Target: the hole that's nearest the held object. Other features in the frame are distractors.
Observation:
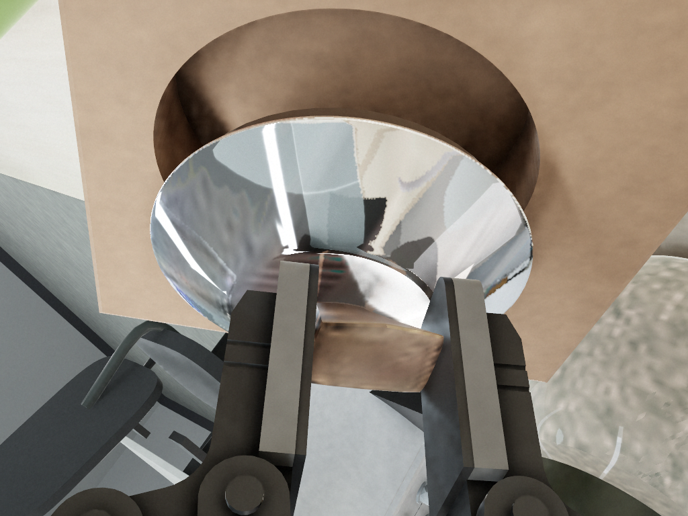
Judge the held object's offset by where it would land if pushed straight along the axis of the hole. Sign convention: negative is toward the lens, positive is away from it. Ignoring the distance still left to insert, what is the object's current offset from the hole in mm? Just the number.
8.7
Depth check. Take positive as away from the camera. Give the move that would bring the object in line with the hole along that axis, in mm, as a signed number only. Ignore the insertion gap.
-8.7
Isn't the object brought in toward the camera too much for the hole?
No
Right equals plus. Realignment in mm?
-0.8 mm
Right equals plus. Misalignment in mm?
0.8 mm
